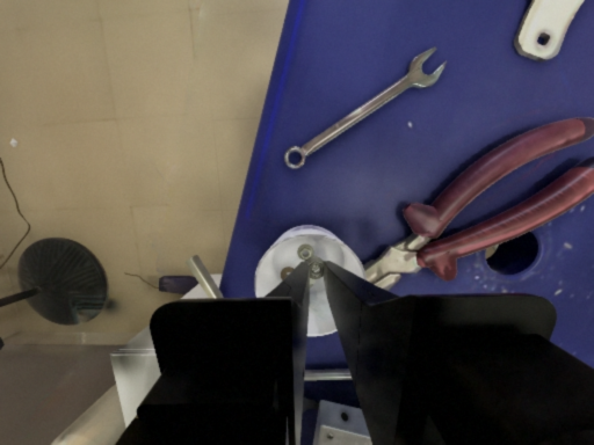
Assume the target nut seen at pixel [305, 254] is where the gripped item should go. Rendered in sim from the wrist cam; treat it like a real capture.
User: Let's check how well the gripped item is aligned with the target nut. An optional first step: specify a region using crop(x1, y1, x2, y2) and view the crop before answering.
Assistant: crop(230, 210, 350, 330)
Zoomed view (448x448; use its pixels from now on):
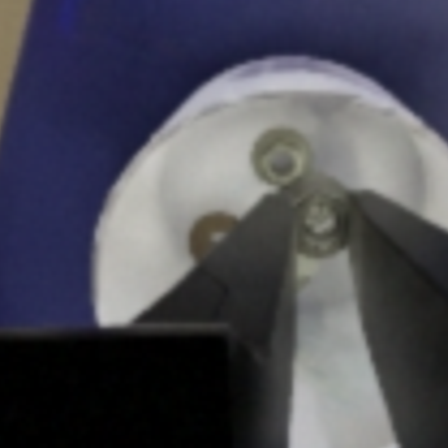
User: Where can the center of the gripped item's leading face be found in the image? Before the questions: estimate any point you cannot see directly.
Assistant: (317, 215)
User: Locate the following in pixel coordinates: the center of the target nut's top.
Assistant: (282, 164)
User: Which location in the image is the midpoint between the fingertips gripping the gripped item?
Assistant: (312, 222)
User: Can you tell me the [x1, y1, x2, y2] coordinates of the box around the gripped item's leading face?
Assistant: [276, 174, 357, 257]
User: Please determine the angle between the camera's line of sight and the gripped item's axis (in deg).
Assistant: 11°
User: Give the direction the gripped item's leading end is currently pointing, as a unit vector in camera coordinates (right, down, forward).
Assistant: [0.01, 0.09, 1.00]
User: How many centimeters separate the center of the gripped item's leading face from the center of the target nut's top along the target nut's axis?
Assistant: Hard to tell at this size: roughly 2.00 to 3.50 cm. A closer look would help.
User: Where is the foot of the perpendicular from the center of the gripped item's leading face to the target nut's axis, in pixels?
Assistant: (283, 221)
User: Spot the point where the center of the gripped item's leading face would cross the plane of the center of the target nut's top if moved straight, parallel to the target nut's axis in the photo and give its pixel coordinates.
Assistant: (308, 159)
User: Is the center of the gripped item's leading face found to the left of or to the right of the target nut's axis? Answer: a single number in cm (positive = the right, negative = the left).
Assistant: 0.59
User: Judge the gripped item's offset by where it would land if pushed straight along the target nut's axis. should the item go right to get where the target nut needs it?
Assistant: no
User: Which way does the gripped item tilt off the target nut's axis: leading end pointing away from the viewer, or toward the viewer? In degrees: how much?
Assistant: Can't tell exactly from this view: probably between 2° away and 44° away. A closer look or another angle would help.
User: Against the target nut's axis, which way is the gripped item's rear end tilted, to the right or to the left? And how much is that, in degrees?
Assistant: Can't tell exactly from this view: somewhere between 2° left and 39° right. A closer look or another angle would help.
